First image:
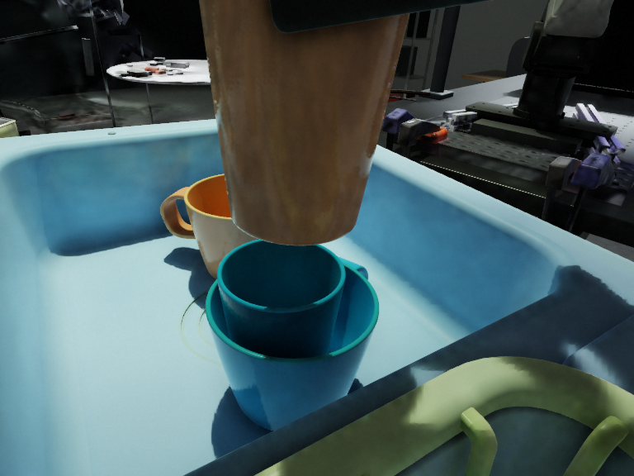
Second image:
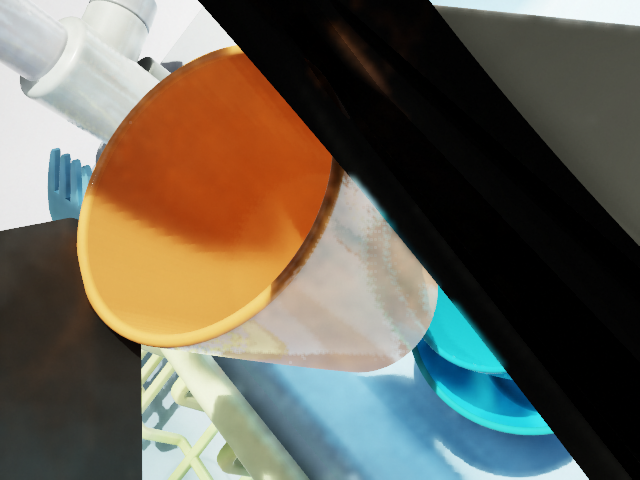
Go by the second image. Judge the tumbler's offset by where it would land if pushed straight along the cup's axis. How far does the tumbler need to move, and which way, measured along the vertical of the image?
8.6 mm toward the top

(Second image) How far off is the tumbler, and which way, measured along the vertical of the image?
8.6 mm toward the bottom

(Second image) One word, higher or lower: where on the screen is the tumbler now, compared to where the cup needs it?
lower

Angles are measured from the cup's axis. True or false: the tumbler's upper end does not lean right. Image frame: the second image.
false

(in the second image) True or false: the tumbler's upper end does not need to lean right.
true

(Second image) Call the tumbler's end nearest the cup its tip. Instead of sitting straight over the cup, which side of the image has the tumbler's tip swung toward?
Left

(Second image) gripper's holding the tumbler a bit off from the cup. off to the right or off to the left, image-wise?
to the left

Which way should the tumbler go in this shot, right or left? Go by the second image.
It should go right.
